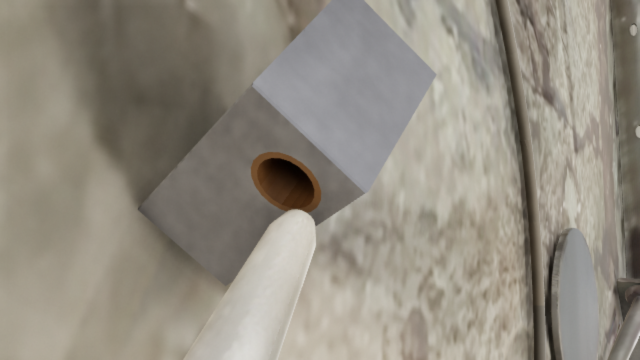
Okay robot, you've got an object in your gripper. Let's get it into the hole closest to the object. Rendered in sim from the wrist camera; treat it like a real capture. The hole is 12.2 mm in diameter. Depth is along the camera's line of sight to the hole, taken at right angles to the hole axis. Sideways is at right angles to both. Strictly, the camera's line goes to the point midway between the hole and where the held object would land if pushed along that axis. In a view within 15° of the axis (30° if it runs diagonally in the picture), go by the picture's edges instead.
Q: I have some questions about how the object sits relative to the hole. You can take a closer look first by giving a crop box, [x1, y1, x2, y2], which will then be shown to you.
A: [190, 60, 490, 360]
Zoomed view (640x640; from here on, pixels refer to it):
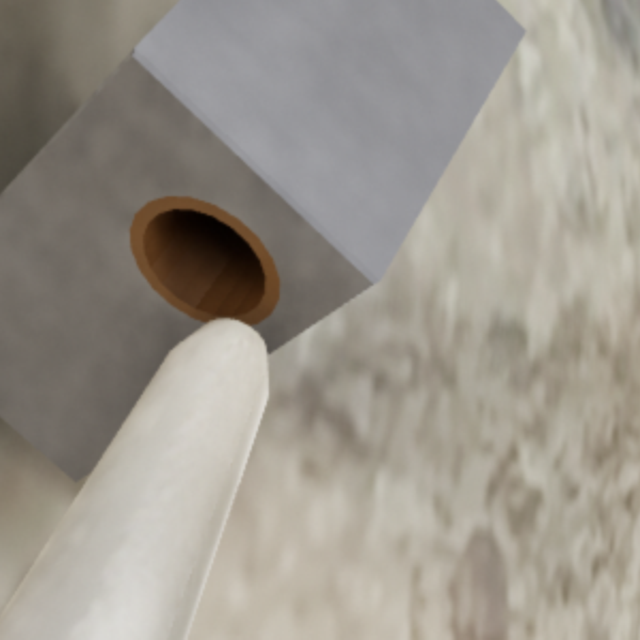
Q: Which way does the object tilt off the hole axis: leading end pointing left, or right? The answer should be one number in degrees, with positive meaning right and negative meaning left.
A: -5
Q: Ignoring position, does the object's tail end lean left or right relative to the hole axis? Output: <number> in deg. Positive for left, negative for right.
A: -5
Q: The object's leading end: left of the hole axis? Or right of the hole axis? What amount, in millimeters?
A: 6.3 mm right
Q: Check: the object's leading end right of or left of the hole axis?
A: right
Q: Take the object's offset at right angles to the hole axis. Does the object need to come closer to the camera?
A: Yes.
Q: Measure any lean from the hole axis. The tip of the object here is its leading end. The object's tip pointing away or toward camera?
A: away
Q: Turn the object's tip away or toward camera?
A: toward
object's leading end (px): (234, 342)
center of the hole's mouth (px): (203, 264)
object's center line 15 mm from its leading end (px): (178, 459)
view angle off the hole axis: 50°
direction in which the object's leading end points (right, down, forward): [0.27, -0.56, 0.78]
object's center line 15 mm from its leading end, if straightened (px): (153, 464)
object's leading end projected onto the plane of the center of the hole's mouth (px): (258, 307)
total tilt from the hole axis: 10°
